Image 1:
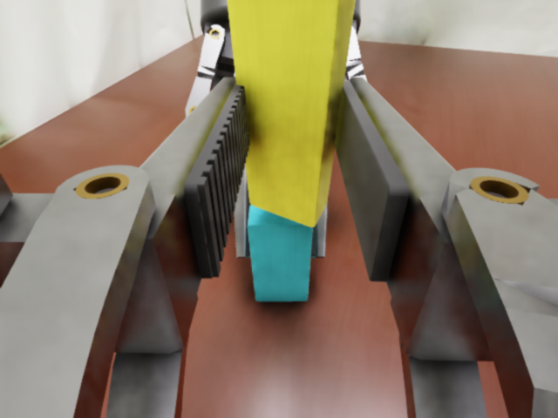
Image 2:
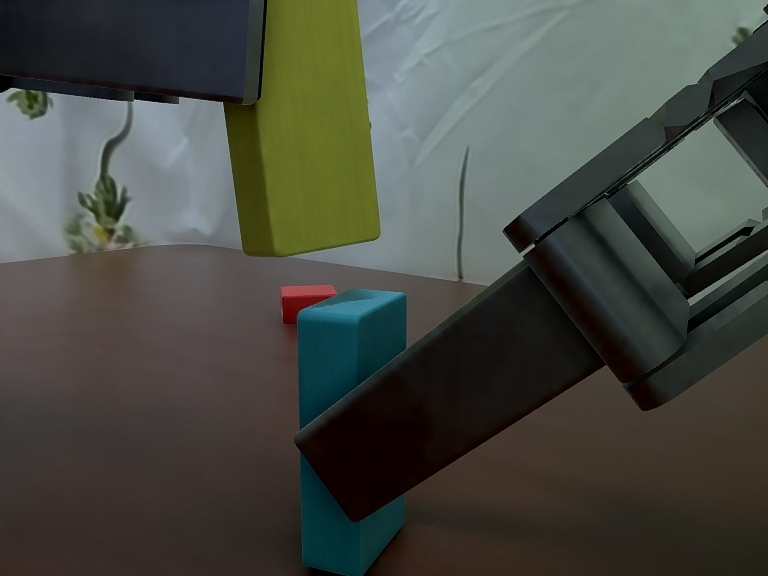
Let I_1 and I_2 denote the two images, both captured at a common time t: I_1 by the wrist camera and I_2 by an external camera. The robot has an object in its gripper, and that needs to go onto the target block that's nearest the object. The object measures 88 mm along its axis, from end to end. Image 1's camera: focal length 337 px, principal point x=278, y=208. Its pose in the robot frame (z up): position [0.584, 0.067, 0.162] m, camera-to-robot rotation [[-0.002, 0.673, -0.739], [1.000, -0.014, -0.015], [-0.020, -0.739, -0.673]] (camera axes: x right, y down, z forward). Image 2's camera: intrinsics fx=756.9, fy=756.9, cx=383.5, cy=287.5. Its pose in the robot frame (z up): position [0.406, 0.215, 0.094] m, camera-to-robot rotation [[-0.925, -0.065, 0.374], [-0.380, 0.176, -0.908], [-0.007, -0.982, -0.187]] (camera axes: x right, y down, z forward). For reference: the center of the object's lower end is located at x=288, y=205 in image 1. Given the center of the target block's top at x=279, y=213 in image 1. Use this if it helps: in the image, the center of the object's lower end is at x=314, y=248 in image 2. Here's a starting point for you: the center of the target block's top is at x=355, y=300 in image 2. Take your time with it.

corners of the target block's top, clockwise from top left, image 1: x=249, y=203, x=310, y=202, x=312, y=224, x=247, y=225
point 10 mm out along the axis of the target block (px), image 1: x=279, y=196
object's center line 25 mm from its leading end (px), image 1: x=288, y=157
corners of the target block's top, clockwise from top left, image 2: x=295, y=310, x=351, y=287, x=408, y=291, x=359, y=316
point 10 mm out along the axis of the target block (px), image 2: x=354, y=255
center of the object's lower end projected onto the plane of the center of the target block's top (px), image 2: x=315, y=300
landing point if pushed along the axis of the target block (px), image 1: x=288, y=226

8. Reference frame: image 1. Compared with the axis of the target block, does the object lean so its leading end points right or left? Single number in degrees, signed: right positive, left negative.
0

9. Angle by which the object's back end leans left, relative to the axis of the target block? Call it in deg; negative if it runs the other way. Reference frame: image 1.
0

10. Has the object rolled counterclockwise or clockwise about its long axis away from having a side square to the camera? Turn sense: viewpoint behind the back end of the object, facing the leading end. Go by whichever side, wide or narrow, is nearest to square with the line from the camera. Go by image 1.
clockwise

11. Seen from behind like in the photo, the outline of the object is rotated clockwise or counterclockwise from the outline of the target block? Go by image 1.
clockwise

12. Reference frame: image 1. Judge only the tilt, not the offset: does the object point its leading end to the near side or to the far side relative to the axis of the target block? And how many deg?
6° to the far side

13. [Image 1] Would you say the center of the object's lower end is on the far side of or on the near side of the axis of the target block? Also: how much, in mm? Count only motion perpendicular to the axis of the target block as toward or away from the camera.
8.0 mm to the near side

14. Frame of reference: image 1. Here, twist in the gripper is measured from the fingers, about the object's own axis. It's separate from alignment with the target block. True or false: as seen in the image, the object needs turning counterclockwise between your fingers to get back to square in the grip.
True

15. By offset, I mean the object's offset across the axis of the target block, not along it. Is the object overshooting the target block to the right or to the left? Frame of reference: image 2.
left
